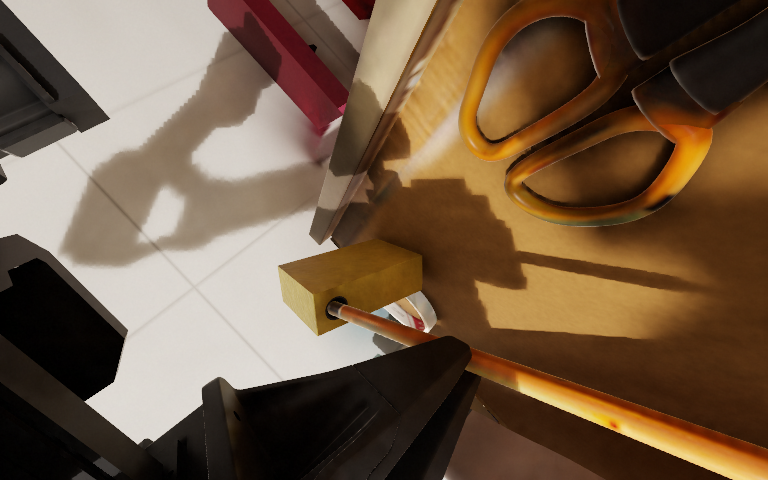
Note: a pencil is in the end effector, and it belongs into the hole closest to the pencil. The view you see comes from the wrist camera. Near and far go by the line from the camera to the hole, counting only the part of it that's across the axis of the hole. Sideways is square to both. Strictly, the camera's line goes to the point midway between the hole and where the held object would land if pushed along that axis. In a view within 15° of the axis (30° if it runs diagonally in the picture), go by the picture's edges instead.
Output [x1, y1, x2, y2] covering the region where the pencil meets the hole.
[290, 260, 390, 360]
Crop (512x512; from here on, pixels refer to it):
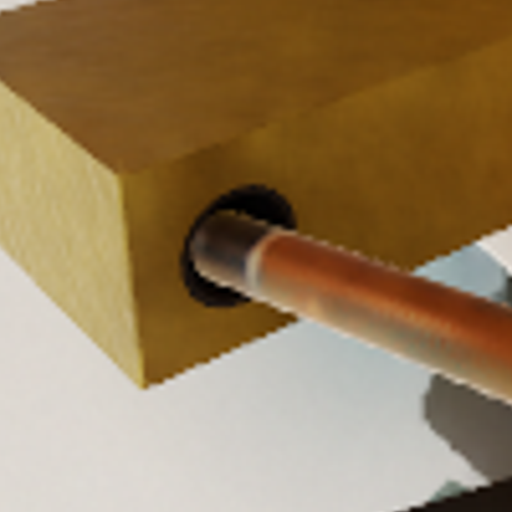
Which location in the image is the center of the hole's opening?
(239, 247)
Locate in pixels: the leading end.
(213, 242)
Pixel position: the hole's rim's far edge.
(273, 273)
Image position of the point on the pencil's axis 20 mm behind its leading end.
(320, 282)
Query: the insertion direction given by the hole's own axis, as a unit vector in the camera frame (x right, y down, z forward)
[-0.62, -0.23, 0.75]
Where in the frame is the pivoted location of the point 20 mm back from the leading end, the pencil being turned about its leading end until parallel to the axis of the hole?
(312, 321)
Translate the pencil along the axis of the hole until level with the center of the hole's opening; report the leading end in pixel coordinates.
(201, 232)
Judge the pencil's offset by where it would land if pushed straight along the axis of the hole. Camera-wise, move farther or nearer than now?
Farther
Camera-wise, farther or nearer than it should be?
Nearer
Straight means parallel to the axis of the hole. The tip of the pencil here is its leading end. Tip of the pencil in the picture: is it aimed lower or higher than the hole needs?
lower
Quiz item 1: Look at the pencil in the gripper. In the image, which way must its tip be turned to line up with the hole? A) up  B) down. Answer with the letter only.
A
